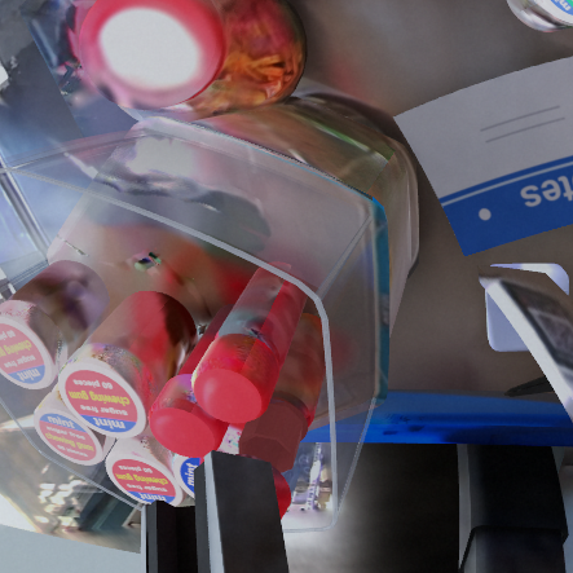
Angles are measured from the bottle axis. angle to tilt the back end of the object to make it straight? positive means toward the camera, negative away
-7°
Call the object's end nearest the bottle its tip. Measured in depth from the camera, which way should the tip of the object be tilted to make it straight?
Toward the camera
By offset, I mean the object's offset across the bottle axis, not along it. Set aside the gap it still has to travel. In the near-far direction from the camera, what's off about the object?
It's too near the camera.
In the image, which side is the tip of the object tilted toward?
Right
